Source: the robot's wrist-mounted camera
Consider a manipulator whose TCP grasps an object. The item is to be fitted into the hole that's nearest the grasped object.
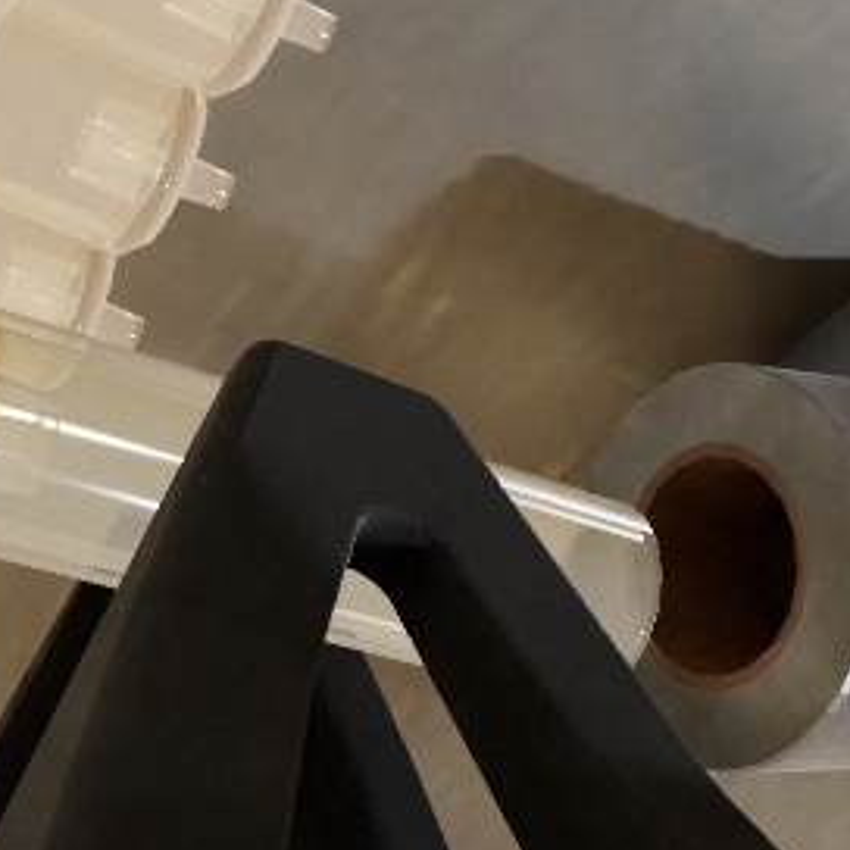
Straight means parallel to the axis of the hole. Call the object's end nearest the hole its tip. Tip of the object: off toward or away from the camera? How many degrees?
Toward, 10°

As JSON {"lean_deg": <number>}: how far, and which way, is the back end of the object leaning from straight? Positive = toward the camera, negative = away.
{"lean_deg": -10}

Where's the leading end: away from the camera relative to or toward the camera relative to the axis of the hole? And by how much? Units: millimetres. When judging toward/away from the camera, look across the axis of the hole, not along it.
away, 7 mm

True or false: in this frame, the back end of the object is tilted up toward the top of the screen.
True

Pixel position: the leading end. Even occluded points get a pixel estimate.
[600, 604]

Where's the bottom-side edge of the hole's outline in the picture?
[708, 677]

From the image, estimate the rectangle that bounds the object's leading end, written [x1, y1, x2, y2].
[540, 505, 665, 707]

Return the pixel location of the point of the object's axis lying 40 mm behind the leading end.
[82, 458]

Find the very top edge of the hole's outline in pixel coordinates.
[715, 455]

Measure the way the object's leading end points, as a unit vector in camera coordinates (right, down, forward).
[0.83, 0.28, 0.49]

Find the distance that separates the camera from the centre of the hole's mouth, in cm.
15.8 cm

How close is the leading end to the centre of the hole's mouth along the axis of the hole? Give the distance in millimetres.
3 mm

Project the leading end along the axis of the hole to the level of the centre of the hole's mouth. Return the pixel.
[633, 605]

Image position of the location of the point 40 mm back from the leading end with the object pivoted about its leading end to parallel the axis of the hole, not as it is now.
[115, 589]
